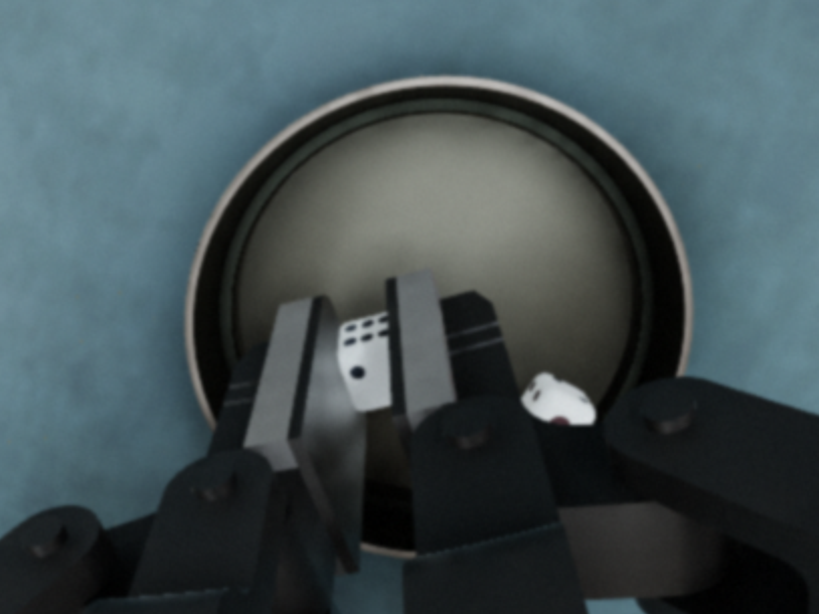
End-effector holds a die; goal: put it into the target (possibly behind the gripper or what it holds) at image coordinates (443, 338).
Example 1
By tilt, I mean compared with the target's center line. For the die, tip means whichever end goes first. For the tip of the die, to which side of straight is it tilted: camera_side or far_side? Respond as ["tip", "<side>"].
["tip", "camera_side"]
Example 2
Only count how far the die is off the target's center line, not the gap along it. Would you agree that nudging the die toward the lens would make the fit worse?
Yes
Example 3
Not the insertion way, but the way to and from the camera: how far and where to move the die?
1.3 mm farther from the camera
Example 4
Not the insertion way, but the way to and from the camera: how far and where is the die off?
1.3 mm too close to the camera
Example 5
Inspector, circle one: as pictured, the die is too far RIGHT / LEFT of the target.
Left
